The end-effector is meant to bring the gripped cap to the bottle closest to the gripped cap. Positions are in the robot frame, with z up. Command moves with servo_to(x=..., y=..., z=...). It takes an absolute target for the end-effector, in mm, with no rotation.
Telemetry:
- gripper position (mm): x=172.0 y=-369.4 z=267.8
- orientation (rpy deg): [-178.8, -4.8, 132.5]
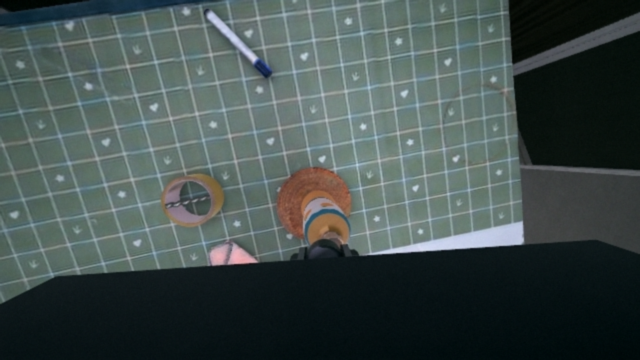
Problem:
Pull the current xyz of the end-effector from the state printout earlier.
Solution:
x=172.0 y=-369.4 z=267.8

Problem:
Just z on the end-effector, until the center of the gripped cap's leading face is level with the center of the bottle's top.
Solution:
servo_to(x=172.0, y=-369.4, z=223.1)

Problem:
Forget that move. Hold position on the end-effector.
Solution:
servo_to(x=172.0, y=-369.4, z=267.8)
